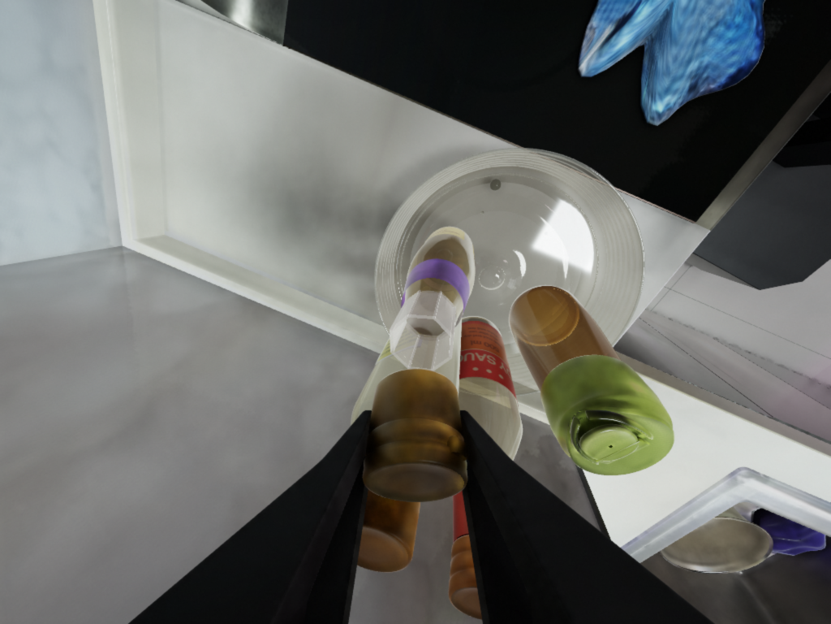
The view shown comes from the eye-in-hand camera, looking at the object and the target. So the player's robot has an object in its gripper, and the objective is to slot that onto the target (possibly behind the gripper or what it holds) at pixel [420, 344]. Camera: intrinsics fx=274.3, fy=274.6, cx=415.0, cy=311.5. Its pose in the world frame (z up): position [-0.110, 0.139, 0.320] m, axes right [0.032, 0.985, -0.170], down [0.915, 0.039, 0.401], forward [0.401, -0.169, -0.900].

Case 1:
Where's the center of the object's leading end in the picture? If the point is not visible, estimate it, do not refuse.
(416, 395)
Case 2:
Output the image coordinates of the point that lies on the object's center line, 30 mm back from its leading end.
(415, 474)
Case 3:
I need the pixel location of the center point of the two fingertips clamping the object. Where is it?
(415, 422)
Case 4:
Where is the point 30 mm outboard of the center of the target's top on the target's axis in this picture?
(406, 391)
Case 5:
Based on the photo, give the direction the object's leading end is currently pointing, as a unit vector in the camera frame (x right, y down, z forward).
[0.01, -0.61, 0.79]
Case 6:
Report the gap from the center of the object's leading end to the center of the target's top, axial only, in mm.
10.2 mm
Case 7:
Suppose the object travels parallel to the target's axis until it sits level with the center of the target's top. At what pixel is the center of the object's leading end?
(420, 379)
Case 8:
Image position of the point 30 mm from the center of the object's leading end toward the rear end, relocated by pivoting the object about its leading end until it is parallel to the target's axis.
(400, 459)
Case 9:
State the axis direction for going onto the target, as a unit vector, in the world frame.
[0.00, 0.00, -1.00]
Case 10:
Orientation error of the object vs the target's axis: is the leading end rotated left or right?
Left
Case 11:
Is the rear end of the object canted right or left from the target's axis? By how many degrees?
Right, 11°
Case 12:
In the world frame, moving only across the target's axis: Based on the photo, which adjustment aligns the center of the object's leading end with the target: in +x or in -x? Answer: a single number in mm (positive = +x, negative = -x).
-18.1
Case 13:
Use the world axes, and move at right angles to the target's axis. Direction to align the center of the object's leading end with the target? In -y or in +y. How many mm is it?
+y, 0.8 mm
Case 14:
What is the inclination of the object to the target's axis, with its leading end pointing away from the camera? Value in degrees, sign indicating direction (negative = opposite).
-12
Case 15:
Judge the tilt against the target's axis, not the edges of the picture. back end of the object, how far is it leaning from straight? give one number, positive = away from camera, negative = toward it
+12°
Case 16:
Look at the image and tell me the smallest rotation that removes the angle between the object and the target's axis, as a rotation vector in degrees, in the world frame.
[8, -14, 0]
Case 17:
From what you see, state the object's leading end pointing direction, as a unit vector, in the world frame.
[-0.25, -0.14, -0.96]
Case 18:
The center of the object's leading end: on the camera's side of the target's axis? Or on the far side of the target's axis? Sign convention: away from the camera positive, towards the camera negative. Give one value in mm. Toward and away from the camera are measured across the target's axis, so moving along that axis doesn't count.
17.7
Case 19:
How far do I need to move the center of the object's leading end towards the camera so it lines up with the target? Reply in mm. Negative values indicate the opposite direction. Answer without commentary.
17.7
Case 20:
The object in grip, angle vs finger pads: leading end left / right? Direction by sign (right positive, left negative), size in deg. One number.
1
